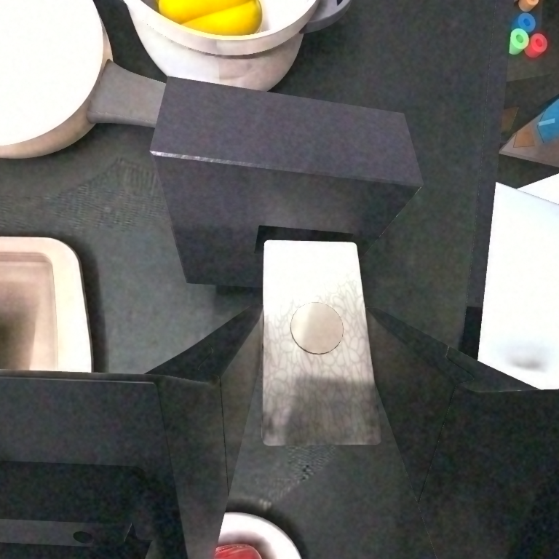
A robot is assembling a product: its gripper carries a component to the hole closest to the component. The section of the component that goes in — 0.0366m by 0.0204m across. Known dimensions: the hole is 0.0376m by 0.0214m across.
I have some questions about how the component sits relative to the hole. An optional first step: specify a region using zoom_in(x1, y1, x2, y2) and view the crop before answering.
zoom_in(160, 180, 500, 520)
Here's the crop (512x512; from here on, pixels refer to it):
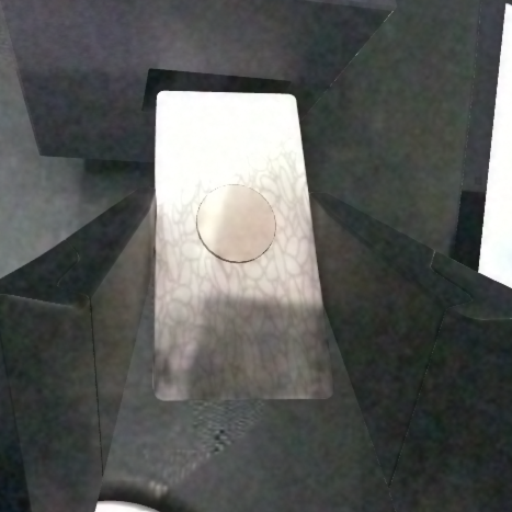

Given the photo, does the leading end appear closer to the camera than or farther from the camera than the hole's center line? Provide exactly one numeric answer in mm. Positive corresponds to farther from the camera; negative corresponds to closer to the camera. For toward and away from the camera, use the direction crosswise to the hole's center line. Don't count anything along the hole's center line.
3.6
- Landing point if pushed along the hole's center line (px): [221, 103]

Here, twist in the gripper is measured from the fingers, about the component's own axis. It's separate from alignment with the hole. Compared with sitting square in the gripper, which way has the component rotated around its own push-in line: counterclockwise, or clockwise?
It has rotated clockwise, by 4 degrees.

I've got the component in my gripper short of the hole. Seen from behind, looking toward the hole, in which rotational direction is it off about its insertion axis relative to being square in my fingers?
Clockwise
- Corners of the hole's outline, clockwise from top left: [148, 68], [292, 81], [265, 120], [141, 111]
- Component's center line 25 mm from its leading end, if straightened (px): [226, 195]
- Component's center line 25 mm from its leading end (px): [225, 195]
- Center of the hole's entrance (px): [212, 97]

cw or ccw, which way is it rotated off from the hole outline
ccw

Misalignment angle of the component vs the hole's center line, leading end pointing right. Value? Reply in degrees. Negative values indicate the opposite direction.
0

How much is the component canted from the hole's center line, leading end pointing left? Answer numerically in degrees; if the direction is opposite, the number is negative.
0

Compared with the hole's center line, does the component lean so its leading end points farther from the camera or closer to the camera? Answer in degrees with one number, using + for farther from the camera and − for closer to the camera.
0
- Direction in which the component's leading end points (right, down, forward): [-0.01, -0.91, 0.42]
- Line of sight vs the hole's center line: 58°
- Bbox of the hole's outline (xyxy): [141, 68, 292, 120]
